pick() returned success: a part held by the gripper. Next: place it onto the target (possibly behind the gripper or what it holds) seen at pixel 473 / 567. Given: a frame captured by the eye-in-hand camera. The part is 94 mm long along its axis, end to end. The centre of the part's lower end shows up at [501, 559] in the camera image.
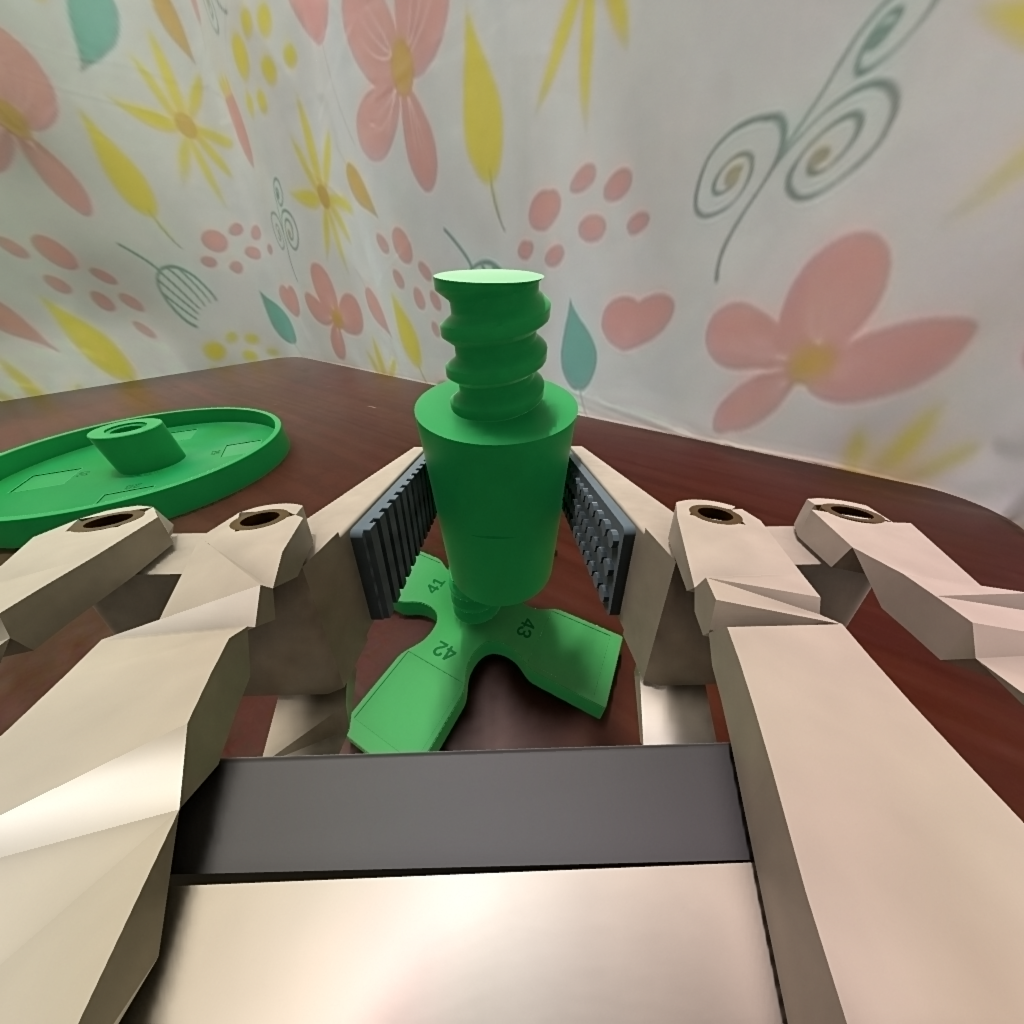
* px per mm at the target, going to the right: 2.3
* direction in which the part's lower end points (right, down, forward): [-0.01, 0.72, 0.69]
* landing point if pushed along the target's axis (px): [501, 571]
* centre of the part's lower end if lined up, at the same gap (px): [472, 556]

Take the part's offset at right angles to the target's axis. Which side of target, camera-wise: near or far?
Near.

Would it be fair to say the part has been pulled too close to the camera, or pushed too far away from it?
pulled

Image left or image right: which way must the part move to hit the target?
Image left

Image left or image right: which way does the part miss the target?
Image right

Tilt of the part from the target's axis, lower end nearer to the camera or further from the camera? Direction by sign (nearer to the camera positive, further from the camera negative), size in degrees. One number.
-6

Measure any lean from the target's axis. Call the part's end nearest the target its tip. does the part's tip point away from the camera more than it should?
yes

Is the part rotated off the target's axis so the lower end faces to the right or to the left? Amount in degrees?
1° right
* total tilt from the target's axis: 6°
